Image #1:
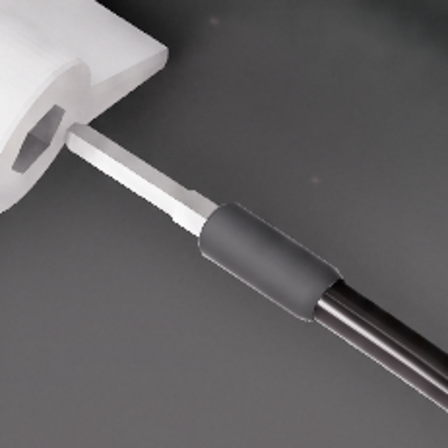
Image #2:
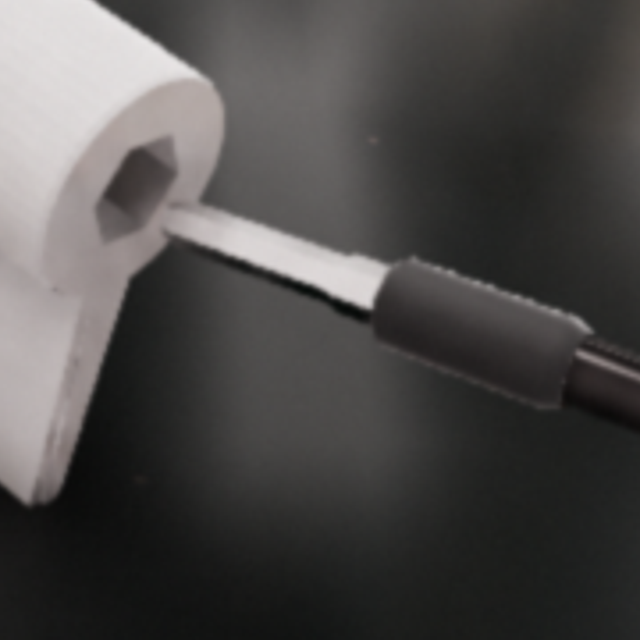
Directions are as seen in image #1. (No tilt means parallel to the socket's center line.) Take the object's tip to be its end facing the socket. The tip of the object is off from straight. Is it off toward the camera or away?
away
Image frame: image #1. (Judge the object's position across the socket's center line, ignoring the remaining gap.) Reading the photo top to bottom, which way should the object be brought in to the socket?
Toward the bottom
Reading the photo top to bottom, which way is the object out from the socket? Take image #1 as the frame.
Toward the top
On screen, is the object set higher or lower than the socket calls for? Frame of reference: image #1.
higher
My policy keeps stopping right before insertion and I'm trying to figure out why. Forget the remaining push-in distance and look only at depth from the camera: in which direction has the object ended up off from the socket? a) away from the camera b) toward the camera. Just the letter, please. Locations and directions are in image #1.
a
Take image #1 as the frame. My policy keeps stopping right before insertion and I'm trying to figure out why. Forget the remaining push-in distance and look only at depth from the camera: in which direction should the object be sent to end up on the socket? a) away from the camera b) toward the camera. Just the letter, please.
b
